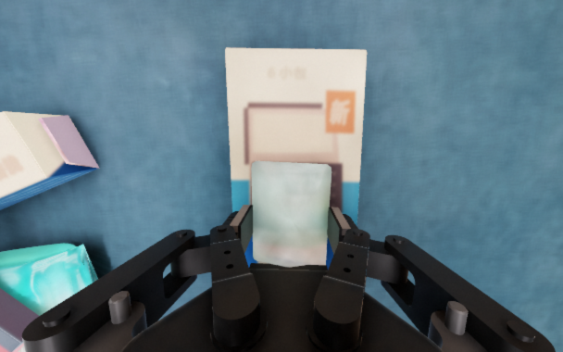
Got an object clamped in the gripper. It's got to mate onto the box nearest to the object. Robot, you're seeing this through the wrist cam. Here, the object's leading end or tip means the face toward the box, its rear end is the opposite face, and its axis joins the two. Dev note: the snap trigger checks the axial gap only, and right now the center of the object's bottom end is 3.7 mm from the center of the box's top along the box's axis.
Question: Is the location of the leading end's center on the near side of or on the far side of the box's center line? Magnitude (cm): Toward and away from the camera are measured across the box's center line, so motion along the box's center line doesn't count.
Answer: 1.24 cm to the far side
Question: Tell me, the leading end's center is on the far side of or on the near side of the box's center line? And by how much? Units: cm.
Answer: 1.24 cm to the far side
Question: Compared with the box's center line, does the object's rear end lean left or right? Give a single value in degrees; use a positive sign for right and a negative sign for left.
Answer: 0
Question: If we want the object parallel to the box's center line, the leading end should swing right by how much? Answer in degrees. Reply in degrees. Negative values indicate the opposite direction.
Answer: 0
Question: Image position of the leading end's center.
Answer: (290, 218)
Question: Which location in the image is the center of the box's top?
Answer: (295, 200)
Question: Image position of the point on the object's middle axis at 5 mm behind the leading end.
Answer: (290, 221)
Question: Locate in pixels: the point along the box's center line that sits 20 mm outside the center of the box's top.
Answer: (296, 210)
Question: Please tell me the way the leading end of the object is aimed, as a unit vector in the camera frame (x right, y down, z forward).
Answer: [0.00, -0.16, 0.99]
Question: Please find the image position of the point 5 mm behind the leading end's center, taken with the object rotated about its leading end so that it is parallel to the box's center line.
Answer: (290, 221)
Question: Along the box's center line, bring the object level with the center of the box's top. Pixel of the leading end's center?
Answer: (290, 216)
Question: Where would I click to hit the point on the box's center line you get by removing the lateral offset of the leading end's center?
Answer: (295, 202)
